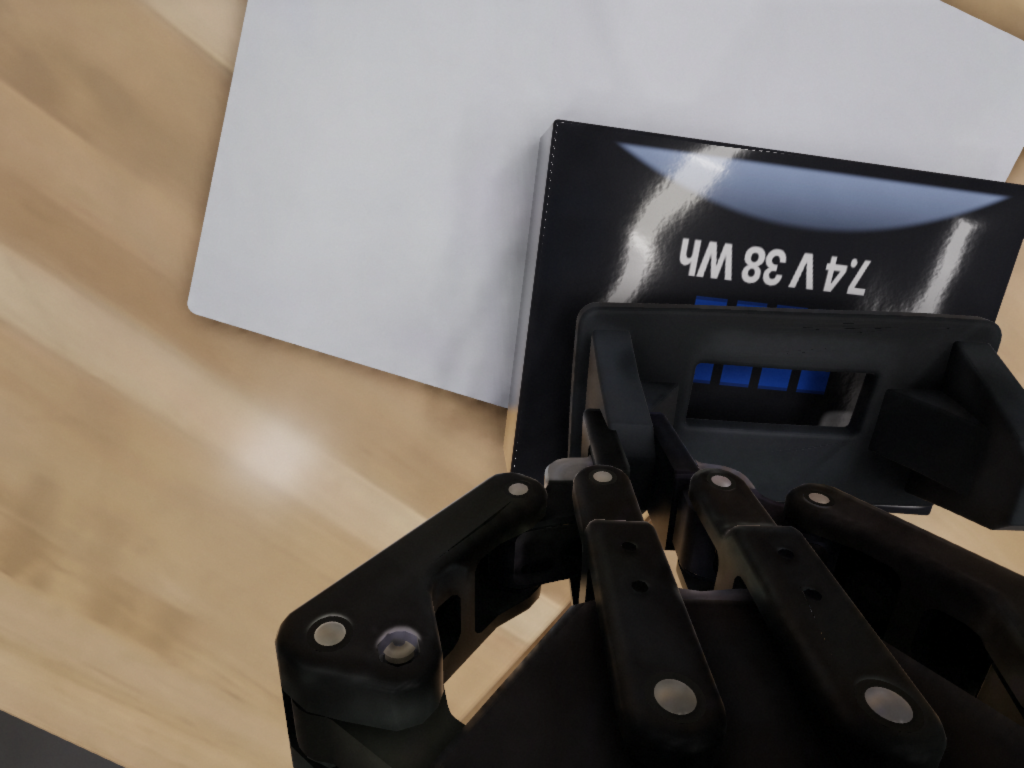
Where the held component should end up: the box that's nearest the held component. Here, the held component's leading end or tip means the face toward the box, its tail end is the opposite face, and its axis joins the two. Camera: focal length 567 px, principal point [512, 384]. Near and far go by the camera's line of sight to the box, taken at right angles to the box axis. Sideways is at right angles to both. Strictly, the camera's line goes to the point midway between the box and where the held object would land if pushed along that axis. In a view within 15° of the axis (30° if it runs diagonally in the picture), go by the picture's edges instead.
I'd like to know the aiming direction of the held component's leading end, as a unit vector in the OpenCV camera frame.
[0.01, -0.37, 0.93]
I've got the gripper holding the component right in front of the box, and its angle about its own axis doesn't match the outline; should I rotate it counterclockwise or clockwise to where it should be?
Rotate it 5° clockwise.
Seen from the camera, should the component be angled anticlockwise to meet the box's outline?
No
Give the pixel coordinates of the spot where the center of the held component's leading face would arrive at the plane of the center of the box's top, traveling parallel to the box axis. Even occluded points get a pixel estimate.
[749, 392]
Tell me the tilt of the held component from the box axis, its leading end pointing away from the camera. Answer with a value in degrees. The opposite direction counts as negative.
2
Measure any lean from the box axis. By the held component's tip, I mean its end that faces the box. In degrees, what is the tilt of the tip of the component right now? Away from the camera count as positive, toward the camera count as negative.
+2°
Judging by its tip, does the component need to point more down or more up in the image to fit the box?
down
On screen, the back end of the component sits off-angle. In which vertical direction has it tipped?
Down
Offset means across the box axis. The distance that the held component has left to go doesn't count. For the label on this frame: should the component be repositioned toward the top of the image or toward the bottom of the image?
Top
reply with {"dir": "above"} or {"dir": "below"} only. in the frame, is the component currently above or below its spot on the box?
{"dir": "below"}
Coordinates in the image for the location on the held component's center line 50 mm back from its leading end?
[839, 475]
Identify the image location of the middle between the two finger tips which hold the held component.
[620, 439]
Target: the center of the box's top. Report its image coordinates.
[767, 342]
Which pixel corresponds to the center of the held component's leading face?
[764, 401]
